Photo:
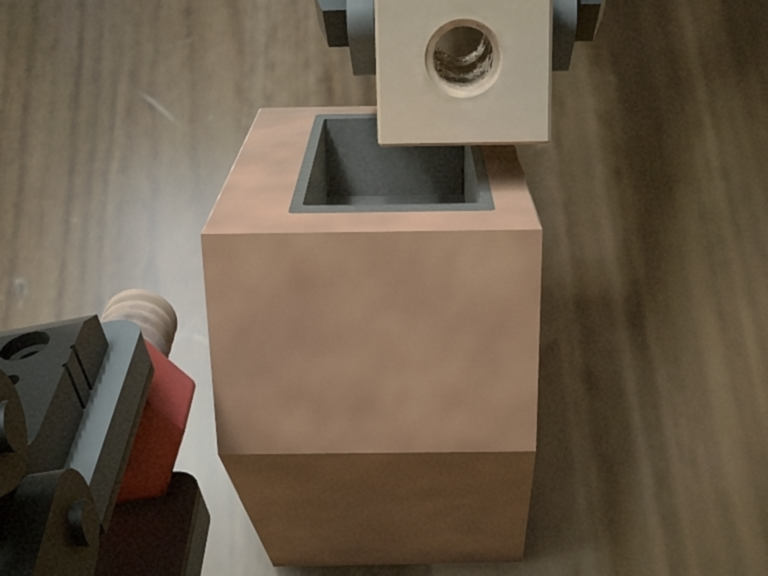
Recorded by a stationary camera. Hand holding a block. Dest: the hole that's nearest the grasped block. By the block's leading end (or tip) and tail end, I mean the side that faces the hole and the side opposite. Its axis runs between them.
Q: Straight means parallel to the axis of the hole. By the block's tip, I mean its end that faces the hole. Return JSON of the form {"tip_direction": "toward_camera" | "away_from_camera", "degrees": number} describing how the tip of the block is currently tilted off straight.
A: {"tip_direction": "toward_camera", "degrees": 5}
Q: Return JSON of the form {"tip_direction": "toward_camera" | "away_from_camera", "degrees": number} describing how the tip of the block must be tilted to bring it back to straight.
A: {"tip_direction": "away_from_camera", "degrees": 5}
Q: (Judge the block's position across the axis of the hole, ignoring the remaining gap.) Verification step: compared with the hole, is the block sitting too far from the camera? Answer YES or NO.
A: YES
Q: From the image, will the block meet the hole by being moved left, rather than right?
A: Yes
